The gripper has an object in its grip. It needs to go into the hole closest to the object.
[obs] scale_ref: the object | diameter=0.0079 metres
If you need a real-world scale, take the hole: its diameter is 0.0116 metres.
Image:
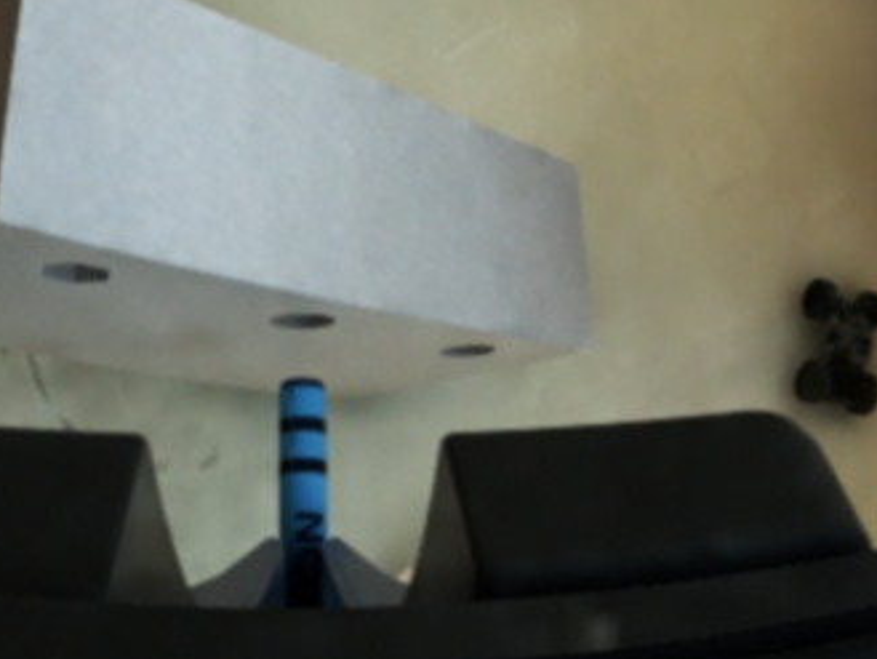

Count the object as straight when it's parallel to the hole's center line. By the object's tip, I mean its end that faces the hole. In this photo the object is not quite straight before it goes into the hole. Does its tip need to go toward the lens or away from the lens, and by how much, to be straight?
Toward the lens, 9°
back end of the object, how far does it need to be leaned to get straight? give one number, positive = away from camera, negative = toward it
+9°
